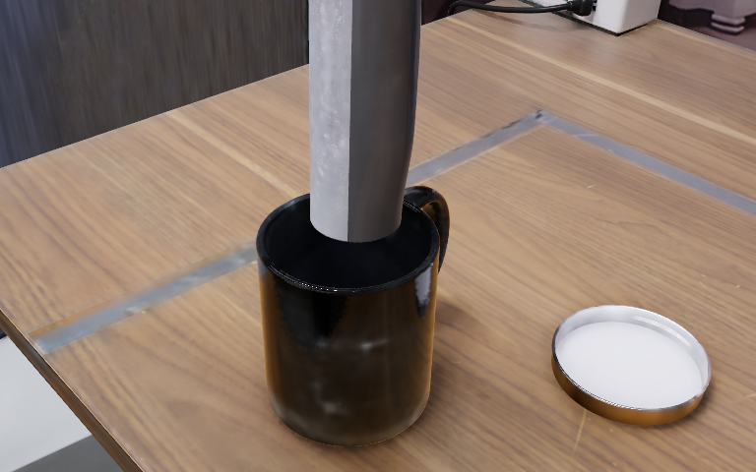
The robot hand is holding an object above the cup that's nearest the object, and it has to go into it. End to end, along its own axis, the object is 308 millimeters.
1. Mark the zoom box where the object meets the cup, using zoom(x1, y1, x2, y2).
zoom(80, 0, 530, 450)
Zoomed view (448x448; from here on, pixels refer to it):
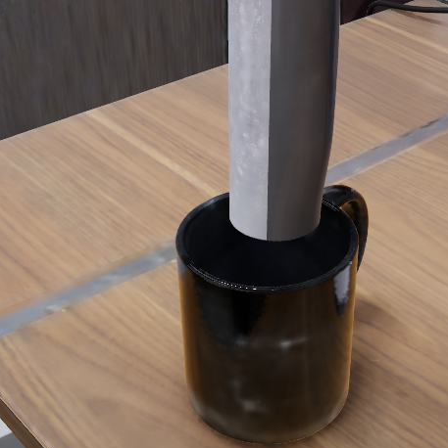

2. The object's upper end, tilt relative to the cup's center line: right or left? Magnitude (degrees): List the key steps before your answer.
Lower end at x=274, y=217
50 mm back along its center line: x=277, y=128
If it were straight, that would be at x=275, y=130
The difference has a component of 2.5 px right
At about 2.11 px/mm, that's 2.5 / 2.11 = 1.2 mm
Its upper end leans asin(1.2 / 50) = 1° that way, so its lower end points left
Answer: right, 1 degree

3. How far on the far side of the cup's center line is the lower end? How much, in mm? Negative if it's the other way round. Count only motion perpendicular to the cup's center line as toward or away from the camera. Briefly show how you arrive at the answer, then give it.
Lower end at x=274, y=217, cup at x=267, y=233
Gap along the axis ≈ 4.8 mm
Pushed straight in, it lands at x=274, y=225
Its miss has a component of 8.3 px farther from the camera
Scale that way ≈ 1.12 px/mm
Offset = 8.3 / 1.12 = 7.4 mm
Answer: 7.4

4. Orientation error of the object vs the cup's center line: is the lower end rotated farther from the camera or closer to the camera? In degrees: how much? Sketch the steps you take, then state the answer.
Lower end at x=274, y=217
50 mm back along its center line: x=277, y=128
If it were straight, that would be at x=275, y=130
The difference has a component of 1.4 px farther from the camera
At about 1.0 px/mm, that's 1.4 / 1.0 = 1.4 mm
Its upper end leans asin(1.4 / 50) = 2° that way, so its lower end points closer to the camera
Answer: closer, 2 degrees
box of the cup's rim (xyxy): [182, 189, 351, 285]
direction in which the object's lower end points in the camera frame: [-0.04, 0.84, 0.55]
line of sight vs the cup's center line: 55 degrees
